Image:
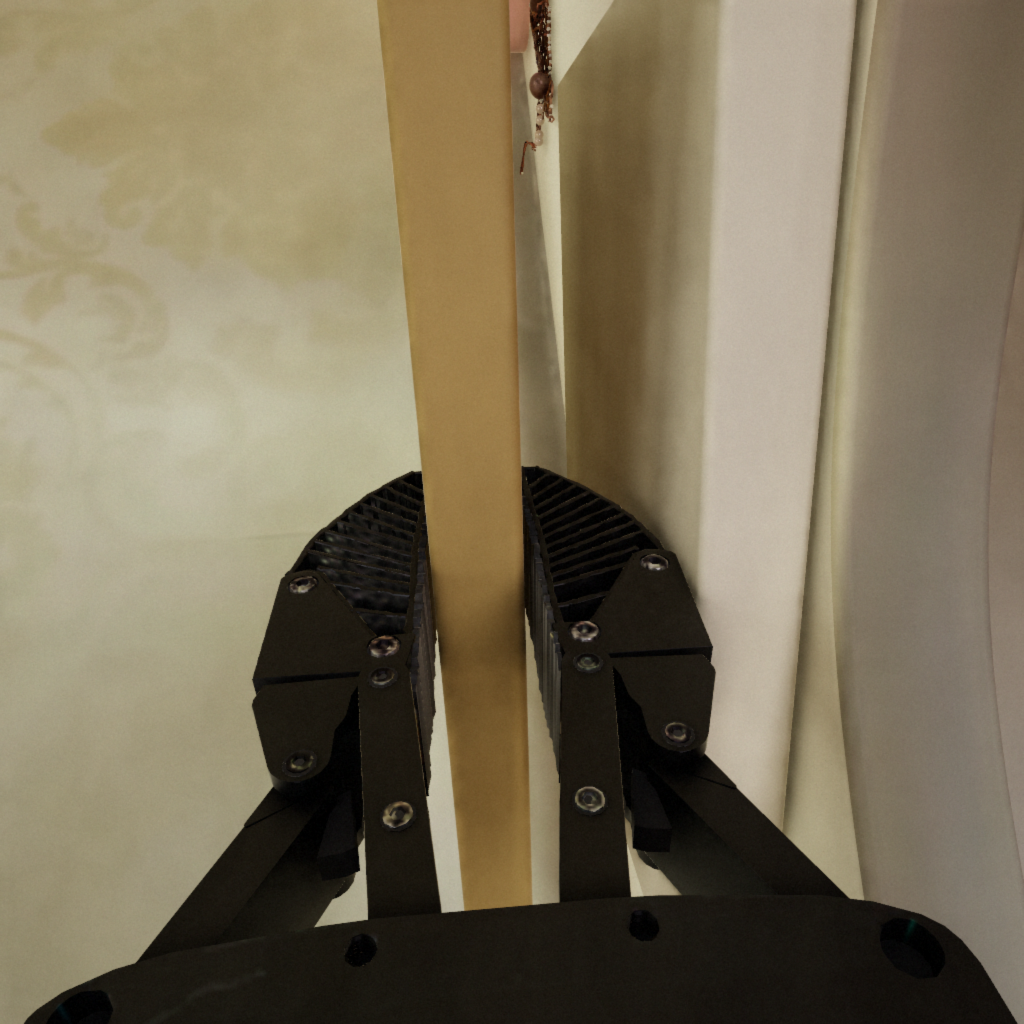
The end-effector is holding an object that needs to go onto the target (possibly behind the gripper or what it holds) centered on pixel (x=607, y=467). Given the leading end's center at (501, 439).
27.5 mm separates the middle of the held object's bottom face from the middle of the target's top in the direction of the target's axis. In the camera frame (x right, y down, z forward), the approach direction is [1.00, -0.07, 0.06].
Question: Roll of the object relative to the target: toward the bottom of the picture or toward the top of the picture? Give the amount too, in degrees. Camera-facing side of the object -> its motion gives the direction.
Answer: down, 9°
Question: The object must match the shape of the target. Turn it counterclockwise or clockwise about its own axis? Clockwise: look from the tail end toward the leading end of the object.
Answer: counterclockwise
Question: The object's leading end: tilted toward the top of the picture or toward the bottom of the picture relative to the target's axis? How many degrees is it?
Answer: down, 1°
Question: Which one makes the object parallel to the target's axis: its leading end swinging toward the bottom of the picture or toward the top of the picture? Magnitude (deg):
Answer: up, 1°
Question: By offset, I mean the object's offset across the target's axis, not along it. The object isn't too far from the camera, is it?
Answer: Yes, it is.
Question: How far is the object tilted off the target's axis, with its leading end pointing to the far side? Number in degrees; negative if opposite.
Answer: -1
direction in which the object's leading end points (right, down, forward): [1.00, -0.06, 0.05]
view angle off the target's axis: 79°
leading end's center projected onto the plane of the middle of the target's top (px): (596, 432)
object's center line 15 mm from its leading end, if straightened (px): (449, 442)
